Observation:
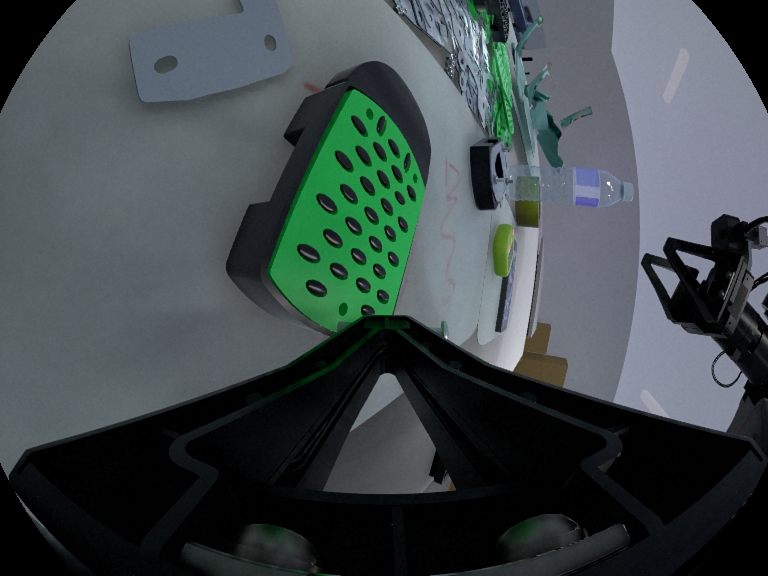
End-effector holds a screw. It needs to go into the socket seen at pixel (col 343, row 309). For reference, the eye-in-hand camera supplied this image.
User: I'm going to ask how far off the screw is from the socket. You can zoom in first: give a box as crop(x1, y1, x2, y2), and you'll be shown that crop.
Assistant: crop(280, 270, 380, 370)
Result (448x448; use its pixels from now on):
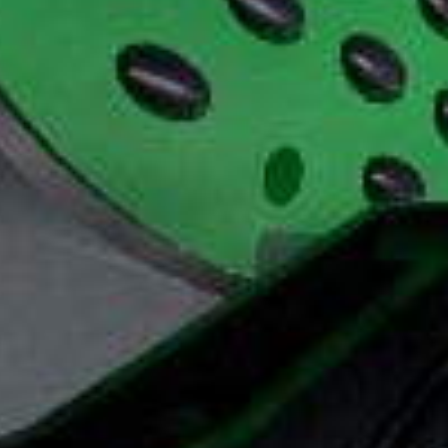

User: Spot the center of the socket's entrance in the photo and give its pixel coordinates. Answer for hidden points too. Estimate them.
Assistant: [283, 175]

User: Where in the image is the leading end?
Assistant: [263, 258]

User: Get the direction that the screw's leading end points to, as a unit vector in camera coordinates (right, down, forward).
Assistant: [-0.99, -0.05, 0.13]

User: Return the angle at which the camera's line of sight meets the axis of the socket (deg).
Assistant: 51 deg

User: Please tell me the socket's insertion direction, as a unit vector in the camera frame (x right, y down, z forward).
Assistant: [-0.84, -0.13, 0.53]

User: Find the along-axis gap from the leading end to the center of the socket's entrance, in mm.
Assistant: 4.2 mm

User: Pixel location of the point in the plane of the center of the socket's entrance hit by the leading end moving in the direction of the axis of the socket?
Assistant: [216, 245]

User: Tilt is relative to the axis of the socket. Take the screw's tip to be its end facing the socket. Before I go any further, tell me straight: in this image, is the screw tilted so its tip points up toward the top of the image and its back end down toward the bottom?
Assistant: No

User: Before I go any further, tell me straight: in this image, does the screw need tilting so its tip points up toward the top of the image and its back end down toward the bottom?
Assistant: Yes

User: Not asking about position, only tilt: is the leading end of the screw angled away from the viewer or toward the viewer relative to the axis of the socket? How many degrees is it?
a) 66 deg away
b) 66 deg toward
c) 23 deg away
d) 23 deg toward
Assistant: d

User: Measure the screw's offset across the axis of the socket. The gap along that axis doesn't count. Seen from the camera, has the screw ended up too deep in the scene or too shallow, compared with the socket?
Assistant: Too shallow
